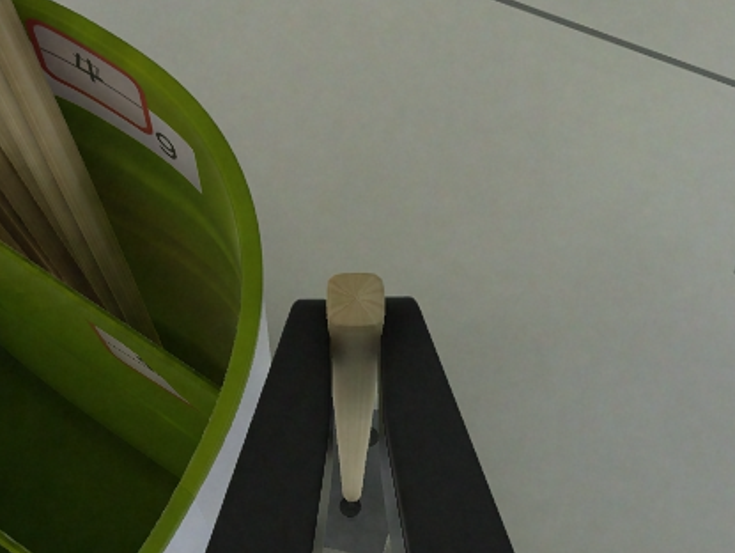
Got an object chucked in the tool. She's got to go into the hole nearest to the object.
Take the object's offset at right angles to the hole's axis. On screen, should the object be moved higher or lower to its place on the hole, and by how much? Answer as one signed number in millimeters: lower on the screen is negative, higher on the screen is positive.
-2.8 mm
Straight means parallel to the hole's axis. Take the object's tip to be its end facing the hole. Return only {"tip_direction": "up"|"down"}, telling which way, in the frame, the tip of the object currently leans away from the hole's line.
{"tip_direction": "up"}
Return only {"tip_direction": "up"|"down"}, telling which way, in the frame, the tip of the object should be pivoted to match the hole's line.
{"tip_direction": "down"}
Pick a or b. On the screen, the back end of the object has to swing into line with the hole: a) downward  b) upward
b
